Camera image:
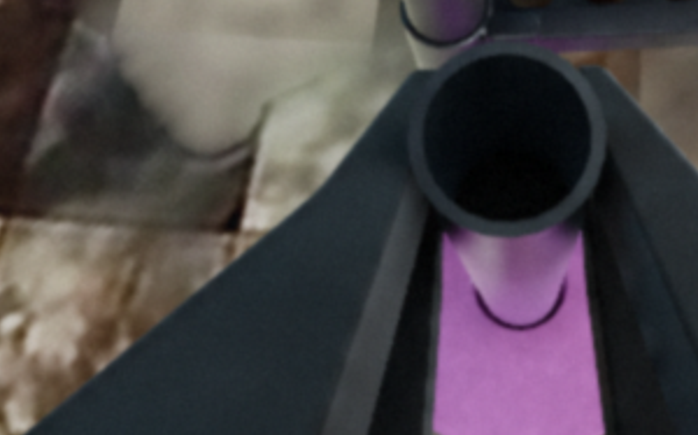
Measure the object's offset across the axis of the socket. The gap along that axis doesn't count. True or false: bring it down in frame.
False
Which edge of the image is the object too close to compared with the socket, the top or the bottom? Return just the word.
bottom
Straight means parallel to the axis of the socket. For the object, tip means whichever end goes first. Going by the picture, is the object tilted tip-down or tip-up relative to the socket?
tip-up
